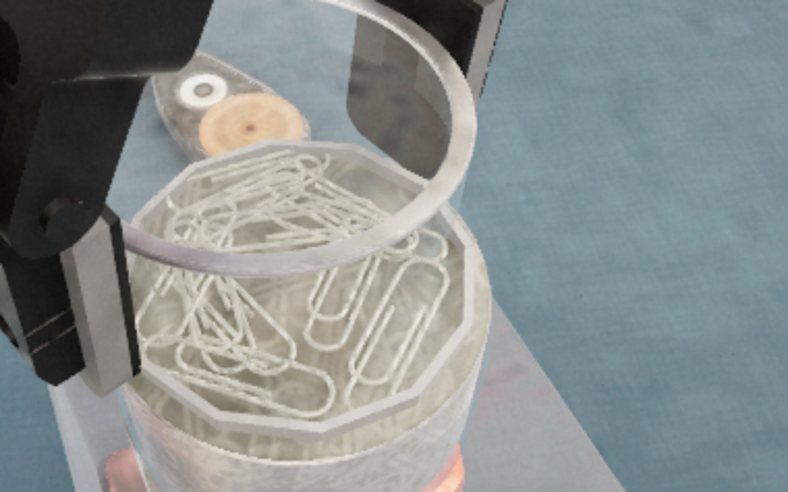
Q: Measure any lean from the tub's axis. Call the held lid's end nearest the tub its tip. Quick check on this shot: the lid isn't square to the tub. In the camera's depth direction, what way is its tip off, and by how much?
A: Toward the camera, 2°

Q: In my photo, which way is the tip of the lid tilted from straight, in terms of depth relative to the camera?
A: Toward the camera

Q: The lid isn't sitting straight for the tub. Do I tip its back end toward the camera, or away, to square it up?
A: Toward

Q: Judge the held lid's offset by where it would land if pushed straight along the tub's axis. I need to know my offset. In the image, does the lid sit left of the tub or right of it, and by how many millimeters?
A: Left of it, 4.7 mm

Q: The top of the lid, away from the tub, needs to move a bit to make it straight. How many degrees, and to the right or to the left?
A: 3° to the left

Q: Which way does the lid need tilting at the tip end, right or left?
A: Right

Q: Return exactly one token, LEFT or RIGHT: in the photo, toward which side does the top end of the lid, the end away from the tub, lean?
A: RIGHT

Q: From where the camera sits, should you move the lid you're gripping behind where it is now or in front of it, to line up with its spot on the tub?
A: In front

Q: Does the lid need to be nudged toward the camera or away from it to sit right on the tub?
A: Toward it
